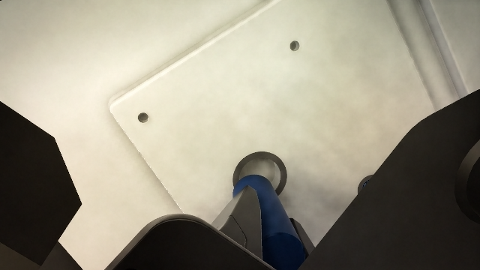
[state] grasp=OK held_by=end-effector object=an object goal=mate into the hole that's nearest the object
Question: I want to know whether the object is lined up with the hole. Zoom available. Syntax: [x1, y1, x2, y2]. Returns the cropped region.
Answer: [190, 110, 350, 270]
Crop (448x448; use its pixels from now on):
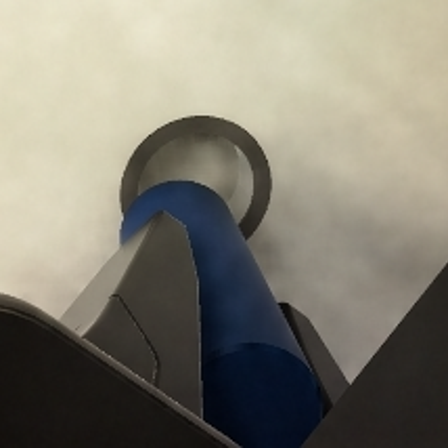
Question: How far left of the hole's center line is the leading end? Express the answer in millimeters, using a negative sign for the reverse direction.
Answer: 3.1
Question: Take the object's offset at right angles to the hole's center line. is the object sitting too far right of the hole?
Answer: no
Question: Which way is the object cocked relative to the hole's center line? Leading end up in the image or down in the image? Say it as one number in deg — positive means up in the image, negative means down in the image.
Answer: 0
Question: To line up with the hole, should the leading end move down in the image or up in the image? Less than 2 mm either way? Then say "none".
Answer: up
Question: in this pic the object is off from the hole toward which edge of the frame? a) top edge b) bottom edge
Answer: b
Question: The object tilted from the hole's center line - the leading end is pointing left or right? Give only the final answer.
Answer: right
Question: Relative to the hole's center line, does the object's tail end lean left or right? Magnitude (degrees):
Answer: 4° left
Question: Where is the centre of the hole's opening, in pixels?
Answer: (196, 191)
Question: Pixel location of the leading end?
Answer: (176, 233)
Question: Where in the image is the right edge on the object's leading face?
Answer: (234, 231)
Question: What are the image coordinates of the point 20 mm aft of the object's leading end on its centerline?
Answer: (199, 295)
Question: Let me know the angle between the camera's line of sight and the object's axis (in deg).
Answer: 24
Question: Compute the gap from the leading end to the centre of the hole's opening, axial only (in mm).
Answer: 1.5
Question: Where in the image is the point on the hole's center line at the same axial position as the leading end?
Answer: (199, 194)
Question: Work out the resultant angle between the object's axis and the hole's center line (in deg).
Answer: 4
